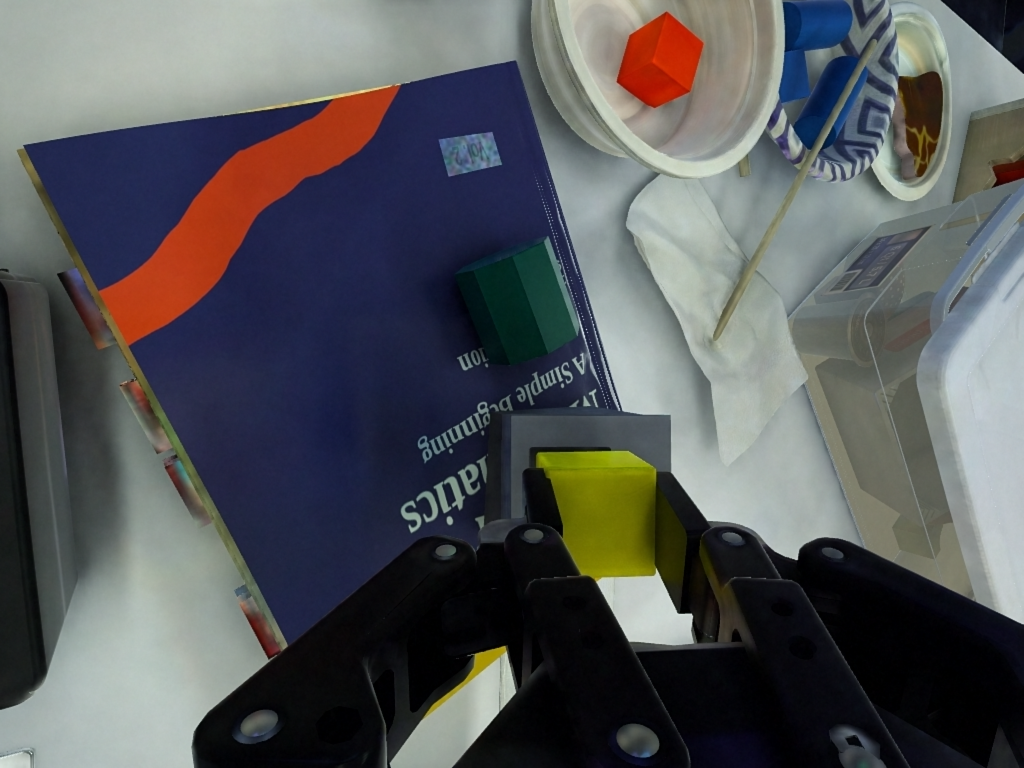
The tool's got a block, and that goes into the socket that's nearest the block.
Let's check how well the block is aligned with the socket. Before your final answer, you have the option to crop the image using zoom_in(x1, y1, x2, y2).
zoom_in(480, 410, 650, 580)
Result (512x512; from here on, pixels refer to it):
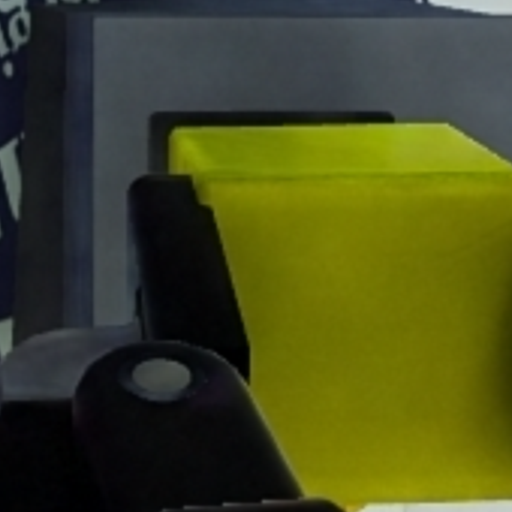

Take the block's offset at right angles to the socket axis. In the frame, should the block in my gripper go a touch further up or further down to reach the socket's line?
down

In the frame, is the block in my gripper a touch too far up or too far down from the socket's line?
up

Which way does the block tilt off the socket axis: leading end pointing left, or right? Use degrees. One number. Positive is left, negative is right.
-4

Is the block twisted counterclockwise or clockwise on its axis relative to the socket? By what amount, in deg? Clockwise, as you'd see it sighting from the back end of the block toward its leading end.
1 degree counterclockwise

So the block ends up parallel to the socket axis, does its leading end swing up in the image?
no

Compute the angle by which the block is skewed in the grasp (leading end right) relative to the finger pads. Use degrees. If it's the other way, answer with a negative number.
-1

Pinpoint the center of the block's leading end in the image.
(310,264)

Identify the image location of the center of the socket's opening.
(272,236)

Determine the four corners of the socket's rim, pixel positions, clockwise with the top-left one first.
(148,111), (394,110), (395,360), (148,365)

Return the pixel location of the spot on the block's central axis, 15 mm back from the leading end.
(337,300)

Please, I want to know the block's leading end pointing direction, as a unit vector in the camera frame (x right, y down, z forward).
[-0.05, -0.04, 1.00]

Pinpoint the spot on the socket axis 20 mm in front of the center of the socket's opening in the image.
(311,258)

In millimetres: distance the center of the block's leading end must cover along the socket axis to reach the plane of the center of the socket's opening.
Unclear from nearly end-on: probably 24 to 48 mm. A look from the side would help.

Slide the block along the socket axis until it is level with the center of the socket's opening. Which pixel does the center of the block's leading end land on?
(249,228)

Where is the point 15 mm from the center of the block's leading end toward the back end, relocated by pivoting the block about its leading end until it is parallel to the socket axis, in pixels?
(346,286)
